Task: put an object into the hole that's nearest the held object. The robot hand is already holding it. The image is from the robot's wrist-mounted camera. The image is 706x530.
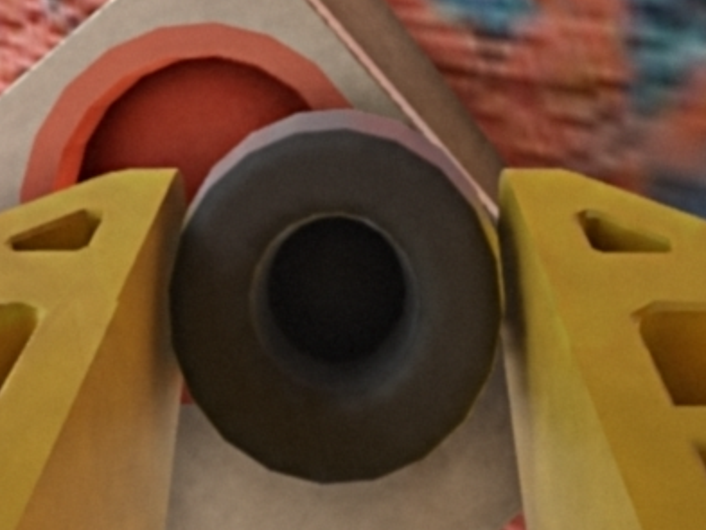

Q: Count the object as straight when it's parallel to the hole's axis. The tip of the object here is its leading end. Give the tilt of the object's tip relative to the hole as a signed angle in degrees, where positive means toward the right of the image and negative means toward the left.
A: -2.2°
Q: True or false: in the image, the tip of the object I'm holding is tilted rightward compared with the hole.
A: False
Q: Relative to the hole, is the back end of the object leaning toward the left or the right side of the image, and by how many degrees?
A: Toward the right side, 2.2 degrees
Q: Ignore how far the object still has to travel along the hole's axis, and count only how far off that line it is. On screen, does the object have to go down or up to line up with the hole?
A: Up
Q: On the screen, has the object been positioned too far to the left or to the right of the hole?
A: It has been positioned too far to the right.
